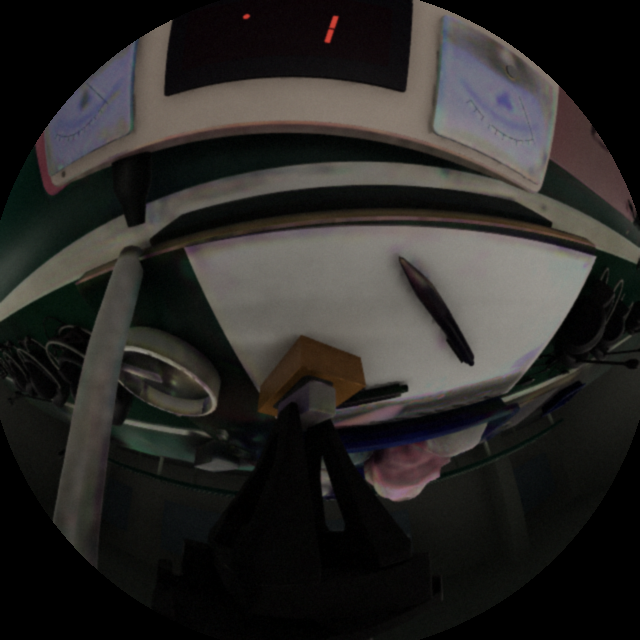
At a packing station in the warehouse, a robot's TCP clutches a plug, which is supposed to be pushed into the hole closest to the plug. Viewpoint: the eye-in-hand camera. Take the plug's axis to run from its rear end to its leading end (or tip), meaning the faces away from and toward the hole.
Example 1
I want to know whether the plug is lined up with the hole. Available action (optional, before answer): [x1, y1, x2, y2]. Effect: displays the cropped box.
[230, 290, 390, 450]
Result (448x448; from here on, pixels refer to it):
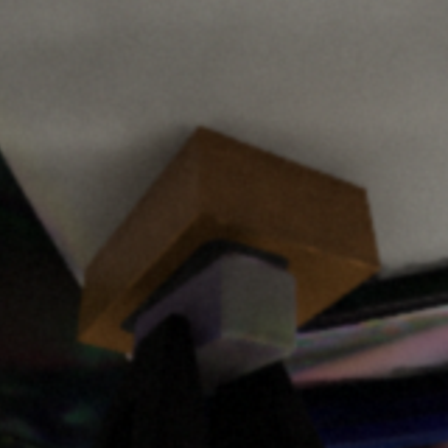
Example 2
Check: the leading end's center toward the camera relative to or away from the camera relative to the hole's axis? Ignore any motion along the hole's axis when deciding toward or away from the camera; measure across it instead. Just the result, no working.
toward
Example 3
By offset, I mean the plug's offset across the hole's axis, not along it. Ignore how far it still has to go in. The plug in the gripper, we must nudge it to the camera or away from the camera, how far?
Away from the camera, 18.0 mm.
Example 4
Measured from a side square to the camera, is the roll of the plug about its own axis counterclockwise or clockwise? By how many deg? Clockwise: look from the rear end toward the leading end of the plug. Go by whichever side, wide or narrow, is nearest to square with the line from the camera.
clockwise, 28°
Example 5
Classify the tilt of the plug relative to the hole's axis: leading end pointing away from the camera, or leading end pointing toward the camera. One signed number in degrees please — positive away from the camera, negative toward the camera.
-5
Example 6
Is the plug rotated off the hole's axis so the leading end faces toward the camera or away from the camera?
toward
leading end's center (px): [209, 292]
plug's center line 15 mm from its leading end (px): [205, 368]
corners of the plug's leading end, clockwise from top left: [135, 312], [226, 245], [297, 266], [195, 328]
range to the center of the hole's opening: 14.3 cm
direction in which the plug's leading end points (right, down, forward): [0.02, -0.74, 0.67]
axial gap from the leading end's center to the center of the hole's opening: 8.3 mm
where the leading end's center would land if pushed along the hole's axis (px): [208, 255]
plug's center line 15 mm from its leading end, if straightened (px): [209, 366]
